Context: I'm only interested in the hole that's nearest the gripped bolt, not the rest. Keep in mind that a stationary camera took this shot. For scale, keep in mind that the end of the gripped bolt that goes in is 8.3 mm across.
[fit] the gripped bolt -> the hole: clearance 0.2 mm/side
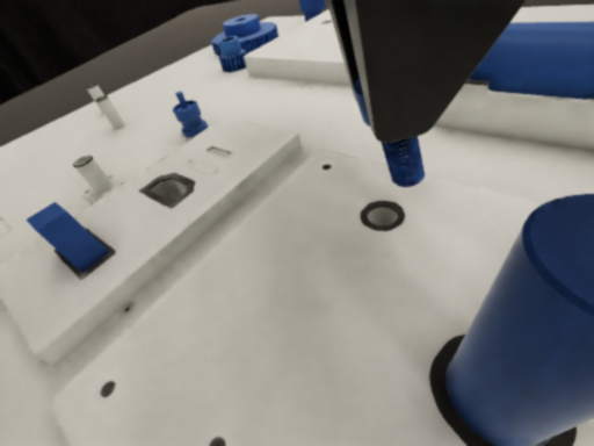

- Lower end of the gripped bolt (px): [408, 176]
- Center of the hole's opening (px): [382, 215]
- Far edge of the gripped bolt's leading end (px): [407, 165]
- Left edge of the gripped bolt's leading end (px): [391, 179]
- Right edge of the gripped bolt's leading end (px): [425, 174]
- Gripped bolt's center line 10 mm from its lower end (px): [401, 147]
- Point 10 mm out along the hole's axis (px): [383, 189]
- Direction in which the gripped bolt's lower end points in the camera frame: [0.42, 0.61, 0.67]
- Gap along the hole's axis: 13 mm
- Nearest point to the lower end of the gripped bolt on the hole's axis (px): [383, 181]
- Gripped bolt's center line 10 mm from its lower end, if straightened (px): [411, 143]
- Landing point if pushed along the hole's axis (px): [404, 211]

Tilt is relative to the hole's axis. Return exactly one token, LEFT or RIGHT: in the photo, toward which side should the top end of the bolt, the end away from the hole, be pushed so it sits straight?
RIGHT

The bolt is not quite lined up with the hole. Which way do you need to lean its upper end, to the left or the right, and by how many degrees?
To the right, 13°

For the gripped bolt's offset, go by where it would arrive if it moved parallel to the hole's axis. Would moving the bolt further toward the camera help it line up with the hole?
Yes

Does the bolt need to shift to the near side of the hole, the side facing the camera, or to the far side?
near

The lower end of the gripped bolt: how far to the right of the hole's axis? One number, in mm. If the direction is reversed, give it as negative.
6

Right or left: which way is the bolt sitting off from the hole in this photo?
right

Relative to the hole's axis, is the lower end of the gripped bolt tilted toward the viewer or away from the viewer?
Away

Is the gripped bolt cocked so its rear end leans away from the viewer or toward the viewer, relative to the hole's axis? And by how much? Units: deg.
Toward, 6°
